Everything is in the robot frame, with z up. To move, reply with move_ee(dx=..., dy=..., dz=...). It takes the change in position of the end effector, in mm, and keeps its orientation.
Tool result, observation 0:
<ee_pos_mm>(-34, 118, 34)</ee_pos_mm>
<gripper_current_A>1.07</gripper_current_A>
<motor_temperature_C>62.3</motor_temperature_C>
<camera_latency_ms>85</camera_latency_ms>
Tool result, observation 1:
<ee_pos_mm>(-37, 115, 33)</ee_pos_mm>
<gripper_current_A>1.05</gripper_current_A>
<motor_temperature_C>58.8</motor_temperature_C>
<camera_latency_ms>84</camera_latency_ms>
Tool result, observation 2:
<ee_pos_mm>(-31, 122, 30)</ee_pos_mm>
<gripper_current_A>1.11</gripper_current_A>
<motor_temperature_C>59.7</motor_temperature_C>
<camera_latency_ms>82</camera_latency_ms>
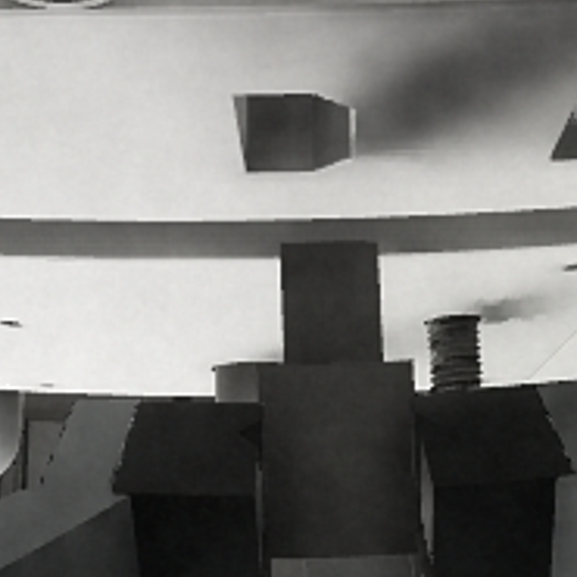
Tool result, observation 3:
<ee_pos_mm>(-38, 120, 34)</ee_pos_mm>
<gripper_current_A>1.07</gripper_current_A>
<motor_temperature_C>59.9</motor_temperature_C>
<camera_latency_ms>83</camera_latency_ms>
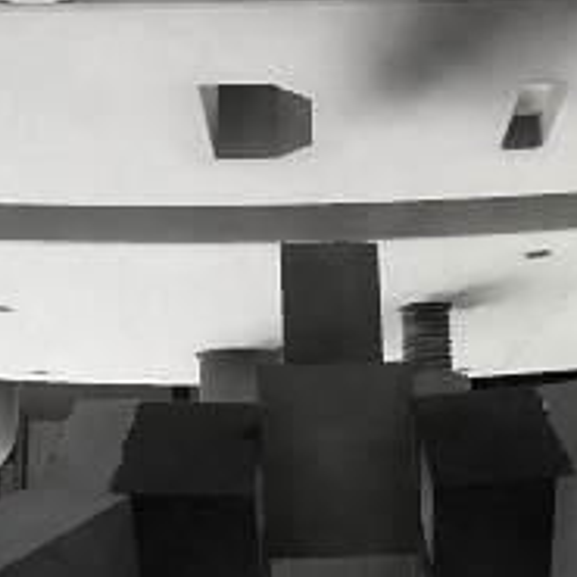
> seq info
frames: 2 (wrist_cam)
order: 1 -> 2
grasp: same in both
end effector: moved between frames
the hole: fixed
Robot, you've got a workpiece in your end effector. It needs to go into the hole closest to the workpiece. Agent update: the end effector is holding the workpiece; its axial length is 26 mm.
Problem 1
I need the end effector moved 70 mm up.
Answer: move_ee(dx=0, dy=0, dz=70)

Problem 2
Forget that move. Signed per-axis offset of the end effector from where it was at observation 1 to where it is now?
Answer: (-1, 5, 1)
